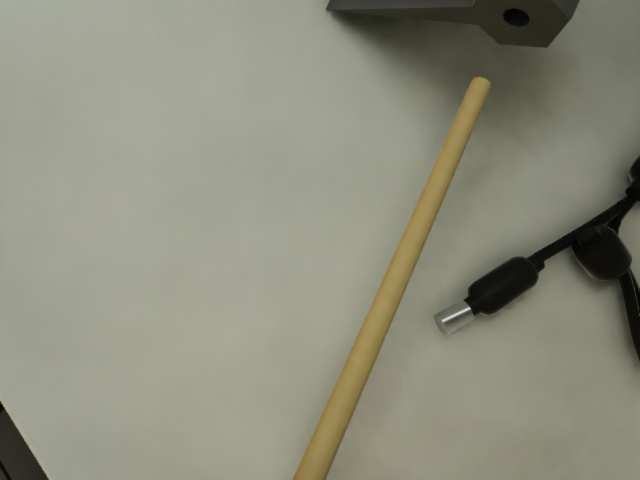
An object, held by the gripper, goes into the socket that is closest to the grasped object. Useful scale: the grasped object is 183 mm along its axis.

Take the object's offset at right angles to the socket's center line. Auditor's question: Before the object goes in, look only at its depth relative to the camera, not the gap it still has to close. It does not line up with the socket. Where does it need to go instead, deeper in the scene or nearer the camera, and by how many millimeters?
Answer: Nearer the camera, 9.0 mm

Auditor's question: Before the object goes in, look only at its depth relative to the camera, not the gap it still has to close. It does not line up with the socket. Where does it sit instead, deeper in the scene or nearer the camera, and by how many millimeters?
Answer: Deeper in the scene, 9.0 mm

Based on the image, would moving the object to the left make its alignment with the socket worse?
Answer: Yes

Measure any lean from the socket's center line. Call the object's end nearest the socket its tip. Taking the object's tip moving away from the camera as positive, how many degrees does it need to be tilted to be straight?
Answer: -5°
